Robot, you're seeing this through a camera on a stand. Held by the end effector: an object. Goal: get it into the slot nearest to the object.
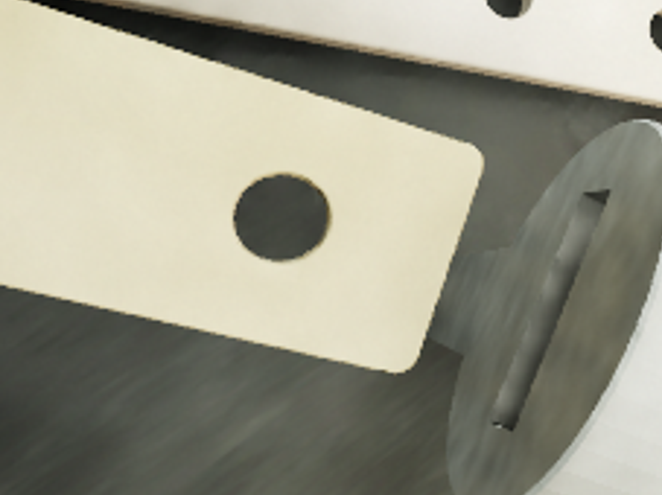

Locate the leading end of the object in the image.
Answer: (449,260)

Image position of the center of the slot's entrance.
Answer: (549,304)

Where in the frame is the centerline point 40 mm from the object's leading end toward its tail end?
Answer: (75,154)

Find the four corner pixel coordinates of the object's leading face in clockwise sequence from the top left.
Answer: (478,154), (488,151), (418,374), (410,367)

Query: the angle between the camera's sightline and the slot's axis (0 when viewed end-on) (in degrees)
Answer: 69 deg

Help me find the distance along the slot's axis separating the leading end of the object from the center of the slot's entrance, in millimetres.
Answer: 12.3 mm

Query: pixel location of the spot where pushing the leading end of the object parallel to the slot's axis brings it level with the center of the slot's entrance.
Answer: (540,299)

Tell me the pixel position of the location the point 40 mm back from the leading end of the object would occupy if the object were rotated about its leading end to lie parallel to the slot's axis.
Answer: (93,105)

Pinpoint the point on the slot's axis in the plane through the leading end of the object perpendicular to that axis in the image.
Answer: (457,264)

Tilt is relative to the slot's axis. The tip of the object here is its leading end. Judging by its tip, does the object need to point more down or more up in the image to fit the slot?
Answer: down

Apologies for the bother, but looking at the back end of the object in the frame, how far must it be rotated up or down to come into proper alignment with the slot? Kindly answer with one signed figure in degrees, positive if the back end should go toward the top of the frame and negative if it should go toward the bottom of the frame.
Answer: +8°

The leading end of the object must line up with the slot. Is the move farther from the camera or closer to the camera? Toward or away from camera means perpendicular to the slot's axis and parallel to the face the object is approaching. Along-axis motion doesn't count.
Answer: closer

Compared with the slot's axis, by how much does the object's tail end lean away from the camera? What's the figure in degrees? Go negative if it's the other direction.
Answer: 5

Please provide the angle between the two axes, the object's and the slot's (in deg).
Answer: 9 deg
